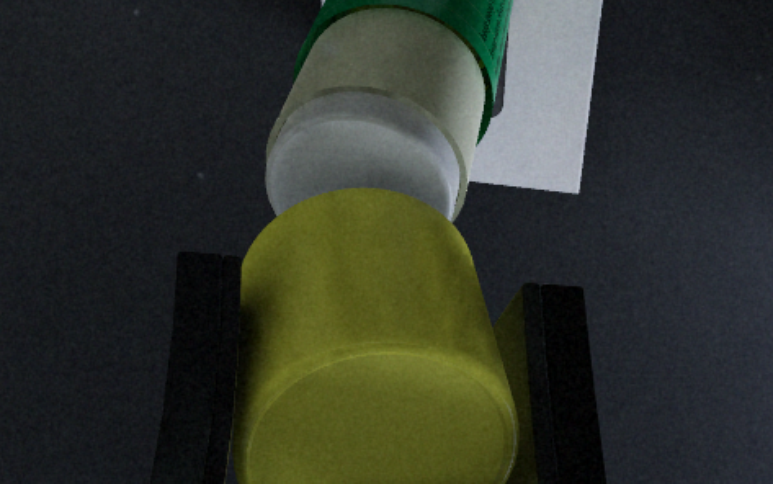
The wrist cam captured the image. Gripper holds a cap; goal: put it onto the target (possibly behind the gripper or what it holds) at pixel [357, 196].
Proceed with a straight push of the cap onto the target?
No. Tilt the cap's rear end 14° left and 11° farther from the camera, pivoting on its leading end. Move the cap 3.7 mm left and 9.2 mm closer to the camera. Then guide it straight on.
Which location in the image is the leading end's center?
(357, 289)
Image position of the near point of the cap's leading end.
(384, 188)
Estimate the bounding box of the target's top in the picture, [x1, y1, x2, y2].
[263, 114, 454, 270]
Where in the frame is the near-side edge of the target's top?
(380, 119)
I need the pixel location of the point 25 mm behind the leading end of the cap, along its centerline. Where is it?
(375, 429)
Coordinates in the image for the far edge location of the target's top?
(335, 265)
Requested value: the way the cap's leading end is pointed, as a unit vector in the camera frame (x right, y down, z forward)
[-0.10, -0.43, 0.90]
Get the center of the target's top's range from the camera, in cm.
13.8 cm
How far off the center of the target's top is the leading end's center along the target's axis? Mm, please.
6.5 mm
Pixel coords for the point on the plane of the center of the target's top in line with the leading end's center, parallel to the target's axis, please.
(367, 256)
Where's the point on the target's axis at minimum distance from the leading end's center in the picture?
(346, 228)
